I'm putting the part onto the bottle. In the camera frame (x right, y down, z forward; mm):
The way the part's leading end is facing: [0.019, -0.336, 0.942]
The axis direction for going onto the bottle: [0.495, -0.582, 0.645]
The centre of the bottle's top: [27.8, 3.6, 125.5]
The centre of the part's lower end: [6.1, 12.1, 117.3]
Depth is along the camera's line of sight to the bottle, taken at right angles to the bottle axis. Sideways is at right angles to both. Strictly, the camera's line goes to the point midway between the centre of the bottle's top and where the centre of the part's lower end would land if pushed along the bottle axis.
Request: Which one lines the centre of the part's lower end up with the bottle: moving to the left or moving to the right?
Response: right
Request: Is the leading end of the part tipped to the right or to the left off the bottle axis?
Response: left
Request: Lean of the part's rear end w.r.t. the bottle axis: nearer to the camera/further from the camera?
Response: nearer
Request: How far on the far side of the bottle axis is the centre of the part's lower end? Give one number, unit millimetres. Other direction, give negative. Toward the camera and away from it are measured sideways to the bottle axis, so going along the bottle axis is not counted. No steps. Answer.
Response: 5
